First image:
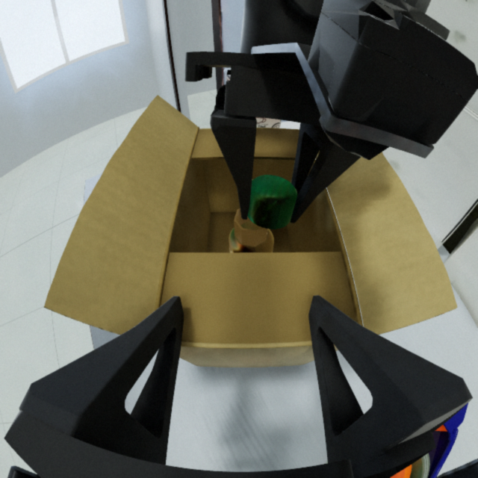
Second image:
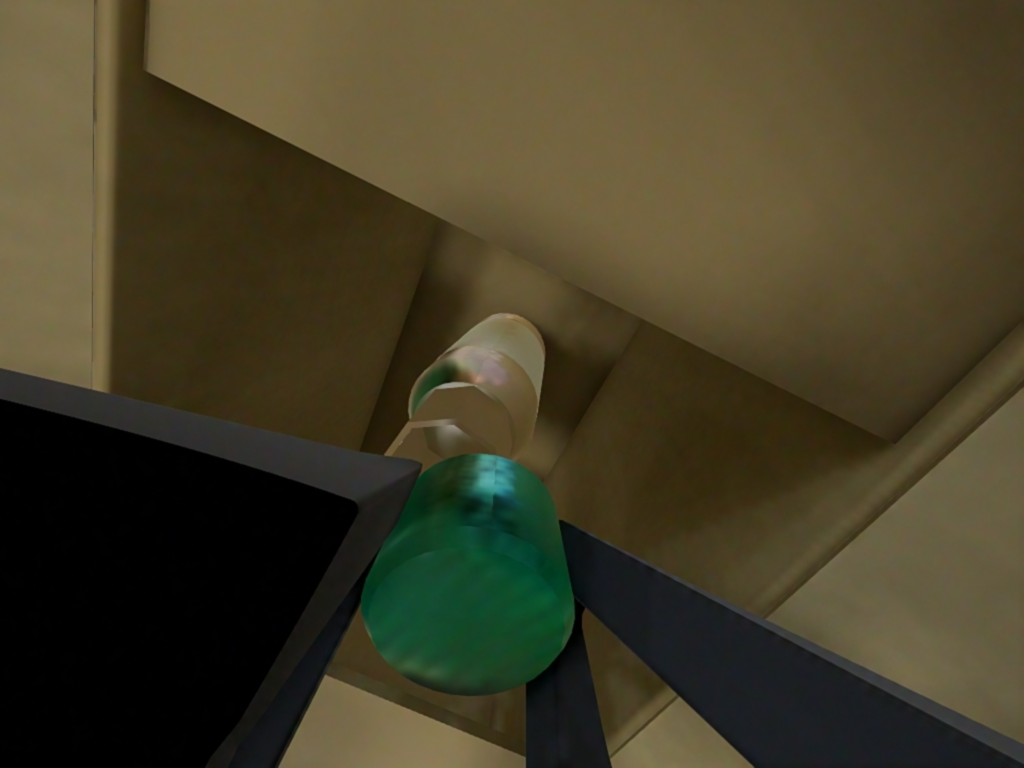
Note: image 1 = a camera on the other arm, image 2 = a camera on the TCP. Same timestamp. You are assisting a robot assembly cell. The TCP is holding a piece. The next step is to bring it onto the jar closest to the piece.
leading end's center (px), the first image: (268, 213)
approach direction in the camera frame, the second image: [0.10, -0.35, 0.93]
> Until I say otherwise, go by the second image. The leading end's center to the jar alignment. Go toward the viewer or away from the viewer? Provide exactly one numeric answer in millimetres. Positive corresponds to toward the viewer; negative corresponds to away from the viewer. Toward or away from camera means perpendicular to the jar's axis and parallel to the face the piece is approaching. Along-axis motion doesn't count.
3.3
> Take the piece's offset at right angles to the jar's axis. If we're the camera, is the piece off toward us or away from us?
away from us
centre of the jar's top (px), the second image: (443, 471)
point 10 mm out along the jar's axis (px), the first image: (252, 207)
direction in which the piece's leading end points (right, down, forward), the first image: [-0.08, 0.66, 0.75]
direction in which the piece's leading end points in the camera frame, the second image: [-0.02, -0.29, 0.96]
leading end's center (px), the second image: (480, 523)
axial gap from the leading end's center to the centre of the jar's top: 7.1 mm
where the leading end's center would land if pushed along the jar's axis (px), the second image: (486, 500)
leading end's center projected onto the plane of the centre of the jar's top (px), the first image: (267, 219)
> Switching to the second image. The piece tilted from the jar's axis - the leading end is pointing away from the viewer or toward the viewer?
away
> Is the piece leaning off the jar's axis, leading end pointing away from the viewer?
yes
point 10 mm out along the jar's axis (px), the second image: (428, 501)
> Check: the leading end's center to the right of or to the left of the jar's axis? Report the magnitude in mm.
right, 11.1 mm
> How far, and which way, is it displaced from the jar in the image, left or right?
11.1 mm right
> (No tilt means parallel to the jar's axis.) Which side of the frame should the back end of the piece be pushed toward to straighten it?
Left
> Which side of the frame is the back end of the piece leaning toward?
Right
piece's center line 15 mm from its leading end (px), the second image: (474, 583)
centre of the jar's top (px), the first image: (252, 217)
